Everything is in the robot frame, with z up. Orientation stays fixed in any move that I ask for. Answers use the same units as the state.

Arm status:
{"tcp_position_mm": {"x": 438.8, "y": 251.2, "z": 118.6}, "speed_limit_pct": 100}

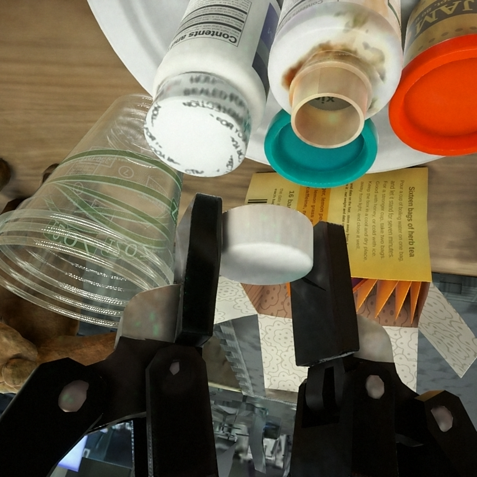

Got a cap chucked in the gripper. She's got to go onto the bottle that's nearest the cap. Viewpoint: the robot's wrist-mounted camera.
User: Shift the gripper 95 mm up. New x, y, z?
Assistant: {"x": 438.8, "y": 251.2, "z": 213.6}
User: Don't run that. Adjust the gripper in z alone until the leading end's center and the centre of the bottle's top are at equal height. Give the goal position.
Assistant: {"x": 438.8, "y": 251.2, "z": 82.9}
